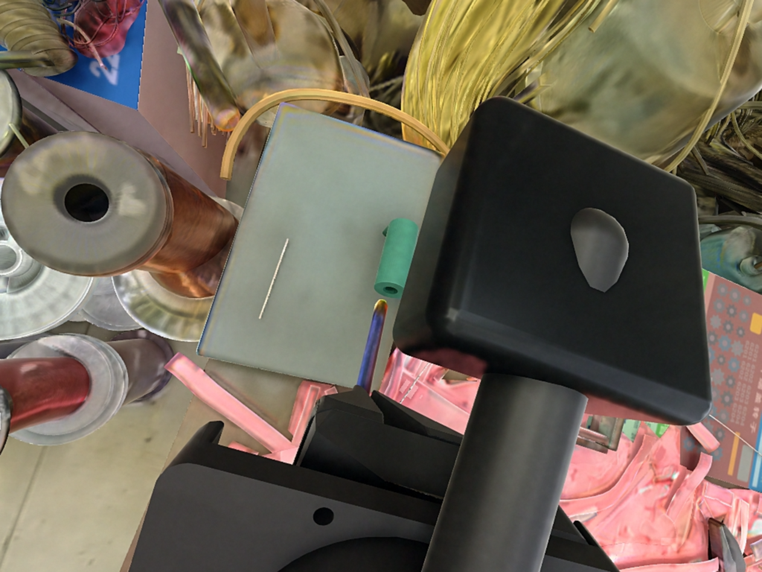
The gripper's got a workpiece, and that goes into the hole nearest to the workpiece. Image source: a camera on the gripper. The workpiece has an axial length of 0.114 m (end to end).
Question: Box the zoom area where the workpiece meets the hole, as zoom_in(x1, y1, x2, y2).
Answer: zoom_in(320, 270, 420, 370)
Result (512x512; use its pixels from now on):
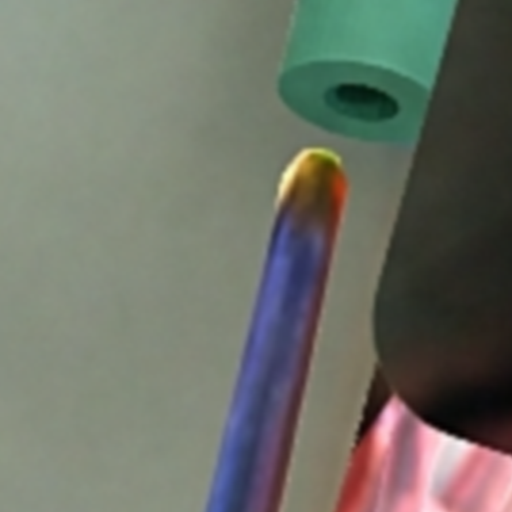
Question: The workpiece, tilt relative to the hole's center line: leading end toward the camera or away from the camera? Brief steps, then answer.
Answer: If it were straight, the workpiece would be seen about 66° from end-on
It's seen about 58° from end-on
Its back end leans 66 - 58 = 8° toward the camera, so its leading end points away from the camera
Answer: away
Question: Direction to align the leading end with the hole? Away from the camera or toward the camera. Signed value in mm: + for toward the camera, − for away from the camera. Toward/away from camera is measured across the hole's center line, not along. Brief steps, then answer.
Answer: Leading end at (320, 160), hole at (361, 103)
Gap along the axis ≈ 7.5 mm
Pushed straight in, it lands at (331, 109)
Its miss has a component of 12.8 px away from the camera
Scale that way ≈ 3.35 px/mm
Offset = 12.8 / 3.35 = 3.8 mm
Answer: 3.8
